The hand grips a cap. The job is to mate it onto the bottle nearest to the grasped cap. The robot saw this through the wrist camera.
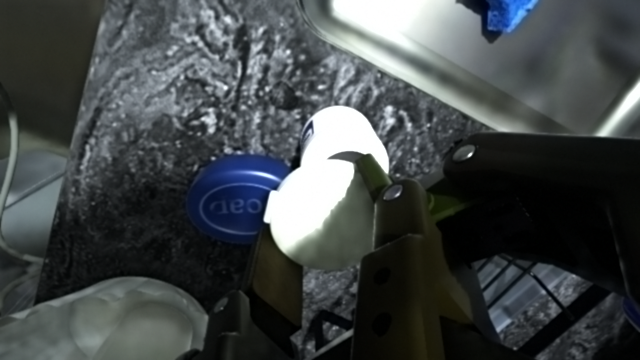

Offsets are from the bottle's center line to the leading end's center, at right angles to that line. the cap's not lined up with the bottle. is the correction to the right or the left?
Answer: to the right

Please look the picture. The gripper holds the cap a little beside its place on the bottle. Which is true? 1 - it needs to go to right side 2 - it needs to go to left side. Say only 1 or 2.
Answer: 1

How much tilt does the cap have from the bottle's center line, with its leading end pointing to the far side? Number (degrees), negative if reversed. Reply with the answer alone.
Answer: 0

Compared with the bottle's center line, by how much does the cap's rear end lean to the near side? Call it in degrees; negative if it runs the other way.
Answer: 0

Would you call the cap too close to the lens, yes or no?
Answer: Yes

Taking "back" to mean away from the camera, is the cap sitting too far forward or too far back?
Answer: too far forward
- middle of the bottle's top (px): (347, 181)
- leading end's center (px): (328, 212)
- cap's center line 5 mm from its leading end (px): (329, 219)
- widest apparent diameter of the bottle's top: 73 px
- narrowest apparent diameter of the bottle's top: 65 px
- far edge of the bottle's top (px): (354, 212)
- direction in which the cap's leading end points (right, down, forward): [-0.05, -0.42, 0.90]
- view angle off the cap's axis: 31°
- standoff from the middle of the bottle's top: 46.9 mm
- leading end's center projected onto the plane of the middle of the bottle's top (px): (322, 165)
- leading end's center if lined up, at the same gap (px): (362, 232)
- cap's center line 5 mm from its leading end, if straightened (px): (329, 219)
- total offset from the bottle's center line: 16.2 mm
